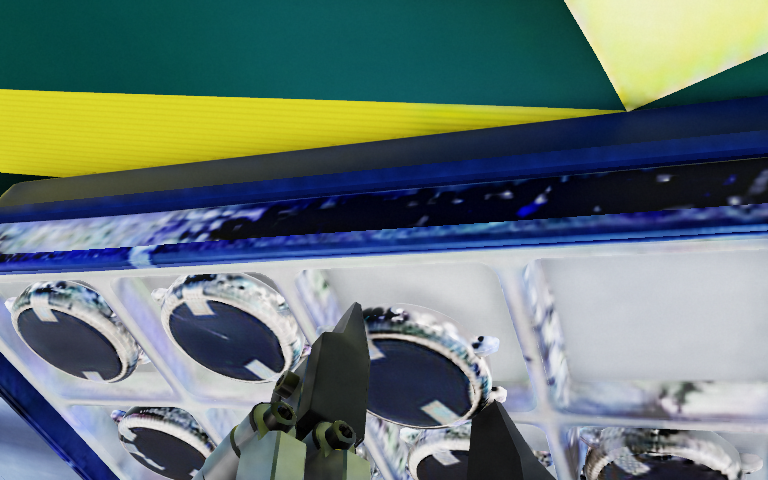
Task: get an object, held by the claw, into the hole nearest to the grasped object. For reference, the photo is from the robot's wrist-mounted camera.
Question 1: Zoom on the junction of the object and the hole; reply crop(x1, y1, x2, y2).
crop(200, 80, 600, 480)
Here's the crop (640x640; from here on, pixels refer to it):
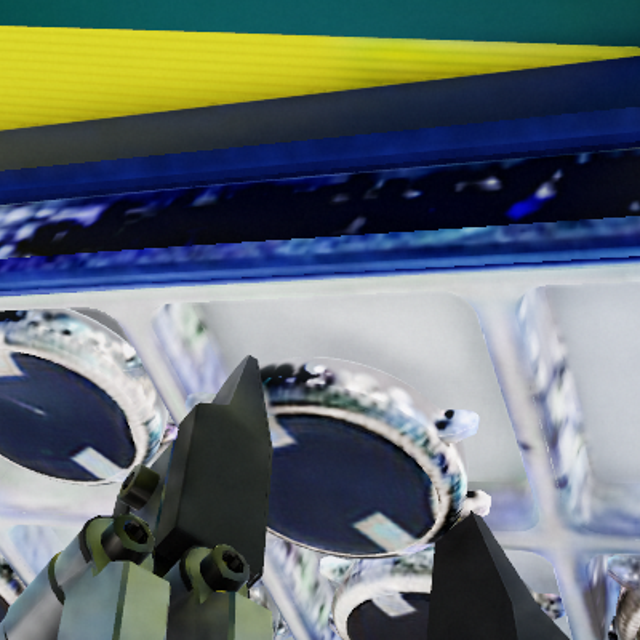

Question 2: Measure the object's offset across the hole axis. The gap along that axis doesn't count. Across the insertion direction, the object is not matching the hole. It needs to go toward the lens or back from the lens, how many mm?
Toward the lens, 2 mm.

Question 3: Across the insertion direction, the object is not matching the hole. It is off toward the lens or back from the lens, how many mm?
Back from the lens, 2 mm.

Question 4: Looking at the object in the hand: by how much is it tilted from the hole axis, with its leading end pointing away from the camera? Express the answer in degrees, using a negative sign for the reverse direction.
1
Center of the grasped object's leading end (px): (343, 433)
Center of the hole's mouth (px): (349, 422)
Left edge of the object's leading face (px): (229, 399)
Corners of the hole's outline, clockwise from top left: (140, 303), (472, 290), (544, 534), (256, 522)
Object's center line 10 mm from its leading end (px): (330, 478)
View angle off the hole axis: 53°
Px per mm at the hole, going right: 5.8
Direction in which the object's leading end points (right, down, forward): [0.25, -0.67, 0.70]
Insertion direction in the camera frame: [0.26, -0.67, 0.69]

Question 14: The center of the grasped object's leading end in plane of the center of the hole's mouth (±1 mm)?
Yes
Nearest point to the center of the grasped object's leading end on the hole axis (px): (348, 426)
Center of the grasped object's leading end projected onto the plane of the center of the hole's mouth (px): (344, 429)
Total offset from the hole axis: 2 mm
